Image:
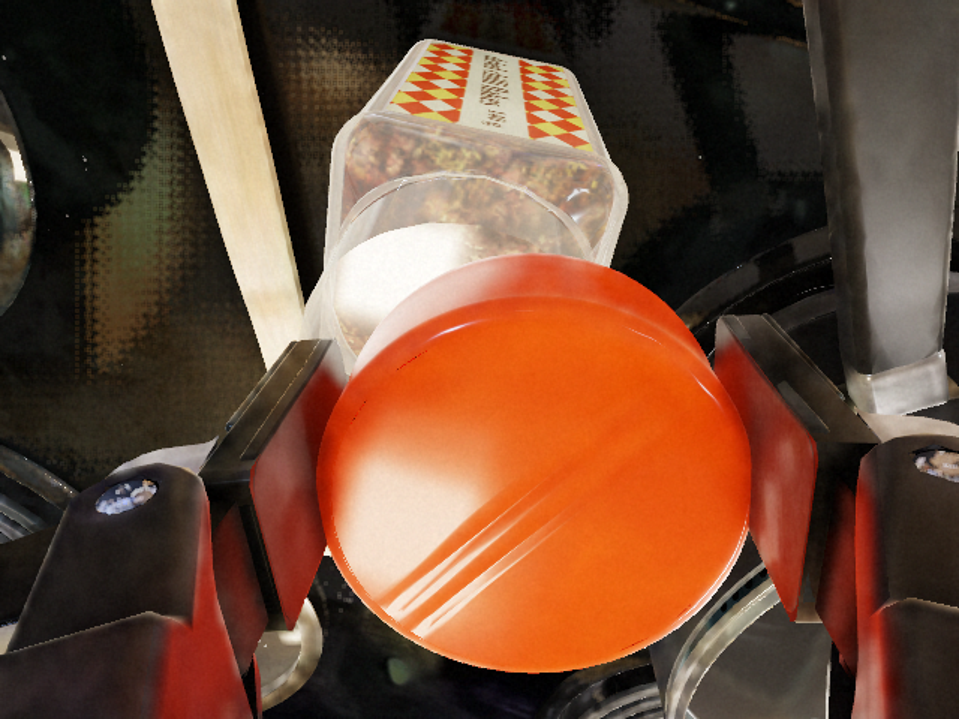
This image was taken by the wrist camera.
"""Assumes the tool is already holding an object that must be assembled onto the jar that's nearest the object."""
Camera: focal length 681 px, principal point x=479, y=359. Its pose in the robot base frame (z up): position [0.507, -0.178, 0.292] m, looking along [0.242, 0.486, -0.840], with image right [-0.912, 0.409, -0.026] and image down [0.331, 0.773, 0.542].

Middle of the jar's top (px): x=452, y=369
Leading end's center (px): x=528, y=433
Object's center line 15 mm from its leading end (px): x=530, y=484
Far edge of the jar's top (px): x=453, y=483
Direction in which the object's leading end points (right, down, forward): [0.05, -0.36, 0.93]
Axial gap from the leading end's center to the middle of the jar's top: 1.0 cm
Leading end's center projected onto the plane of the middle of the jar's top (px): x=526, y=394
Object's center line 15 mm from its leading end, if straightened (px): x=532, y=502

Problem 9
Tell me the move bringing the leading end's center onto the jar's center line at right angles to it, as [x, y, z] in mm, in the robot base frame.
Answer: [9.2, -9.6, 0.0]

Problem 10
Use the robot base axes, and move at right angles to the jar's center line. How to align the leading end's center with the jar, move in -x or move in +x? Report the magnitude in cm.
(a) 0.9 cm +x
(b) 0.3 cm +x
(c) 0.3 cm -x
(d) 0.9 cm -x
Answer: a

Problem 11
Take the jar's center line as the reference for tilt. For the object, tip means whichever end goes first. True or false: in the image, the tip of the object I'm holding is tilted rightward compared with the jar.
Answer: True

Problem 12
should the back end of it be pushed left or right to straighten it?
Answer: right

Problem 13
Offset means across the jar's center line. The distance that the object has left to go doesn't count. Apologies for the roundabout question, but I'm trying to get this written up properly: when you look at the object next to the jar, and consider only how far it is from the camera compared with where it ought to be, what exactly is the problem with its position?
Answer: It's too far from the camera

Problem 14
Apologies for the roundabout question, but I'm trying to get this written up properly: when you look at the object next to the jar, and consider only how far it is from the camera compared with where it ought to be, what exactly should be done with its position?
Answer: Move it closer to the camera

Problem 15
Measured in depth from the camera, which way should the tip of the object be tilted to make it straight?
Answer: Toward the camera

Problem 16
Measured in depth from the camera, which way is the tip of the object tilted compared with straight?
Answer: Away from the camera

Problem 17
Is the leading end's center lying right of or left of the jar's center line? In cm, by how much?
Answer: 1.2 cm right

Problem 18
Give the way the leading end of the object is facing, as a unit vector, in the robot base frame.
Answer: [0.06, 0.19, -0.98]
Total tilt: 12°
